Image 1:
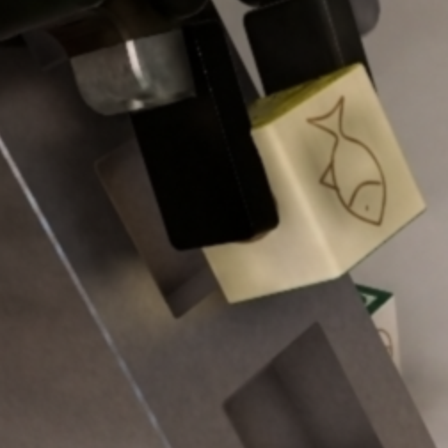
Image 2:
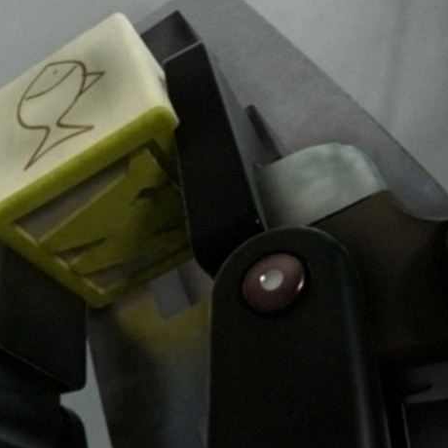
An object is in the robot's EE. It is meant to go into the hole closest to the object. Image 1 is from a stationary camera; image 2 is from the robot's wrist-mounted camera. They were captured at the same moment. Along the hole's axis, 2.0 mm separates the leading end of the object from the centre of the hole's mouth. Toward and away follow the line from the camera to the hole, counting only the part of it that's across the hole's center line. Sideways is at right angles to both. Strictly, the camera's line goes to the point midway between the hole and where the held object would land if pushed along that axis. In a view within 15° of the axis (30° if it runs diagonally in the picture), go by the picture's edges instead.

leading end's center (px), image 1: (241, 201)
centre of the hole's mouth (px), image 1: (189, 204)
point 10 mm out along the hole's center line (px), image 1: (224, 193)
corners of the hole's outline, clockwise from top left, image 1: (89, 161), (202, 94), (278, 243), (175, 320)
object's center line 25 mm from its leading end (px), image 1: (333, 174)
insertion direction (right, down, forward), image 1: [-0.72, 0.16, 0.67]
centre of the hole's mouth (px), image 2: (213, 202)
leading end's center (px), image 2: (151, 209)
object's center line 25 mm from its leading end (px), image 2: (72, 120)
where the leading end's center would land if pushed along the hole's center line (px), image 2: (156, 214)
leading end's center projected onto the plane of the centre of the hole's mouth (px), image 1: (234, 203)
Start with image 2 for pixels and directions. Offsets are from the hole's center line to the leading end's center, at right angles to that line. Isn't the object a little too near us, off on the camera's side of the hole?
No
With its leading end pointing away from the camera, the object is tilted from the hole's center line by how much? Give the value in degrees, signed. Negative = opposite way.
-1
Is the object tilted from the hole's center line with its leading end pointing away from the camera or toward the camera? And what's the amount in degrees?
toward, 1 degree
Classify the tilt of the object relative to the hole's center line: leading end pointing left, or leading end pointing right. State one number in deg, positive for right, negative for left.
-1
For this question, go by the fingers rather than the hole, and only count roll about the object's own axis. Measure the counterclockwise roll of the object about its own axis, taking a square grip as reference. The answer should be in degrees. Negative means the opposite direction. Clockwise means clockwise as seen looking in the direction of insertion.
8
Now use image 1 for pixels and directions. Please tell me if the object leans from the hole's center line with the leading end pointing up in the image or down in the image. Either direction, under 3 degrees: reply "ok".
ok
